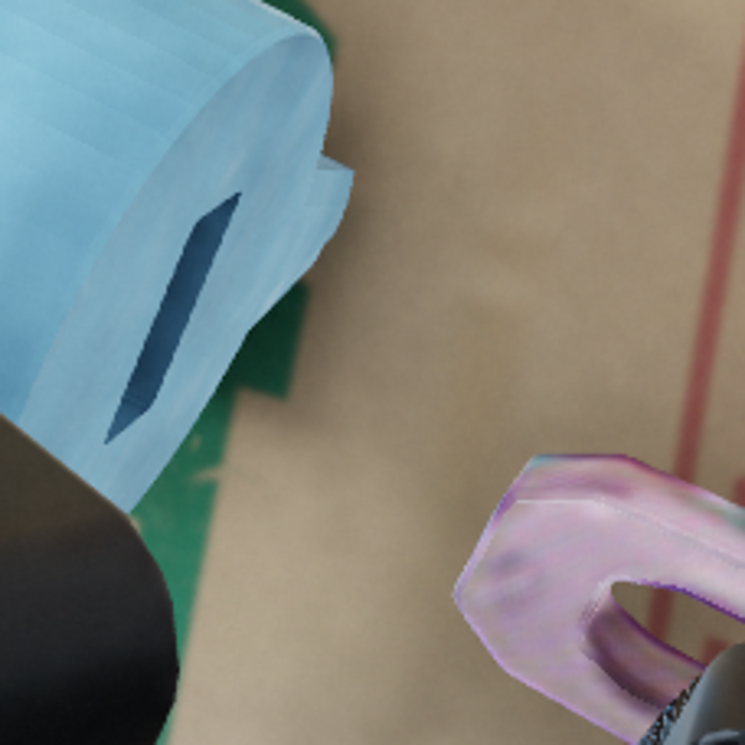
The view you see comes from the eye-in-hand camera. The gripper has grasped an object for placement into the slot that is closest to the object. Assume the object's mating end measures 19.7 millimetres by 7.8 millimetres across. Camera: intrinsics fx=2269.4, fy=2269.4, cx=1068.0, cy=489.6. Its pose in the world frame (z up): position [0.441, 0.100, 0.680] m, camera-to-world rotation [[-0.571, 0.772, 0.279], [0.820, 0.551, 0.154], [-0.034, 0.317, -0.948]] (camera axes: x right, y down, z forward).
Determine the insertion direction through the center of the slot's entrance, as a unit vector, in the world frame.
[0.12, -0.99, 0.00]
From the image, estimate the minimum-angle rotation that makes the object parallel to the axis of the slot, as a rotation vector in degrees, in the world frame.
[1, 0, 2]
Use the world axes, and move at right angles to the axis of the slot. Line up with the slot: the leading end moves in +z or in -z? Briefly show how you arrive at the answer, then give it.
Move down in the image ≈ -3.3 mm, along [0.91, 0.11, 0.41]
Move away from the camera ≈ 0.6 mm, along [0.40, 0.05, -0.91]
z: -3.3 × 0.41 + 0.6 × -0.91 = -1.9 mm
=> -z
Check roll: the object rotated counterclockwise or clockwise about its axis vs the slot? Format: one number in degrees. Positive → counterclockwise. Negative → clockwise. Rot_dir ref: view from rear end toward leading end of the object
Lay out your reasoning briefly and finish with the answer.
Across its leading end, its midline runs from x=457, y=588 to x=524, y=458
Matched to the slot, that would run from x=456, y=589 to x=525, y=458
So it's rolled about 1° counterclockwise
=> +1
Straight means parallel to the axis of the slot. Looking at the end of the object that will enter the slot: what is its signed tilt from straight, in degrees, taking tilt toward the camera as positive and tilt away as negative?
2°
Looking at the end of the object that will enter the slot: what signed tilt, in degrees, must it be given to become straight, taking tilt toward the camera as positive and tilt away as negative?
-2°
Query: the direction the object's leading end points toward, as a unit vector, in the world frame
[0.09, -1.00, 0.02]
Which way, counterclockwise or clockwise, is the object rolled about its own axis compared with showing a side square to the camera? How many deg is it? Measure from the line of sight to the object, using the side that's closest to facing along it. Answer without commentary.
Counterclockwise, 26 degrees
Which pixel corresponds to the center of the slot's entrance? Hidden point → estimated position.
x=172, y=317
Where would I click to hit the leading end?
x=490, y=524
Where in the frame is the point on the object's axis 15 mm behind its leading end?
x=666, y=615
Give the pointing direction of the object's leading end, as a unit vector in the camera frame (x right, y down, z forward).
[-0.87, -0.47, -0.15]
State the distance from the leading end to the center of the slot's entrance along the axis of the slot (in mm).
28.0 mm
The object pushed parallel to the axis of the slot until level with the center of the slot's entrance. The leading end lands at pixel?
x=149, y=355
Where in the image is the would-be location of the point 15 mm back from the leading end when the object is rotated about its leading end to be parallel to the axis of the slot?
x=667, y=612
